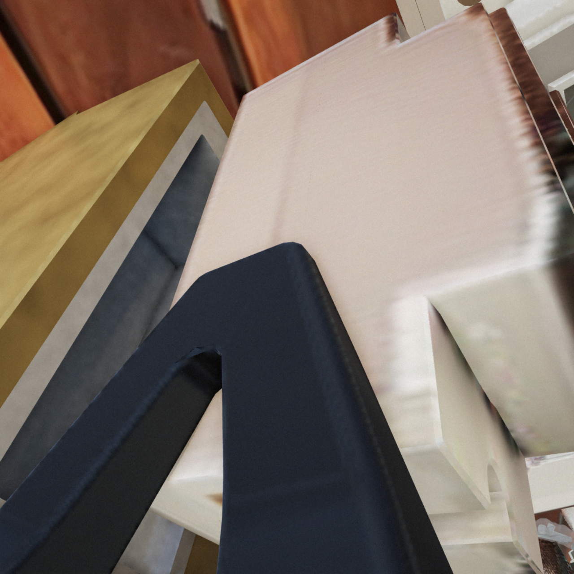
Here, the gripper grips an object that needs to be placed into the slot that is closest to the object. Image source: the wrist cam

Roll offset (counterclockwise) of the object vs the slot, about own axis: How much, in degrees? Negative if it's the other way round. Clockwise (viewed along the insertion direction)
3
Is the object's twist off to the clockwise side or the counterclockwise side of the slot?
counterclockwise
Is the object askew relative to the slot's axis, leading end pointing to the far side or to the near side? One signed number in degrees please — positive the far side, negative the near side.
1
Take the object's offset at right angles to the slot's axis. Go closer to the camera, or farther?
Farther.
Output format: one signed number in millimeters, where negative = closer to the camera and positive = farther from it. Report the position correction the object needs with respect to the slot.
1.9
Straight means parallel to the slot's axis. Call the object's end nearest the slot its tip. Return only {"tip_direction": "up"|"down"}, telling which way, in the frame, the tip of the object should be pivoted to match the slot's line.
{"tip_direction": "up"}
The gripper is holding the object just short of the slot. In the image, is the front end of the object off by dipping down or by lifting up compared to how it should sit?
down
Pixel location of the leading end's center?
(265, 297)
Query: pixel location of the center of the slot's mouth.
(186, 325)
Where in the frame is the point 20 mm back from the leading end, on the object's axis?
(372, 260)
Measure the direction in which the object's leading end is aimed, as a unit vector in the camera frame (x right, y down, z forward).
[-0.83, 0.29, 0.47]
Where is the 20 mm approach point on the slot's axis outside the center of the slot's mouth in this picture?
(276, 311)
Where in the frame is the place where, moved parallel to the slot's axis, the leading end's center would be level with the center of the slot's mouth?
(177, 312)
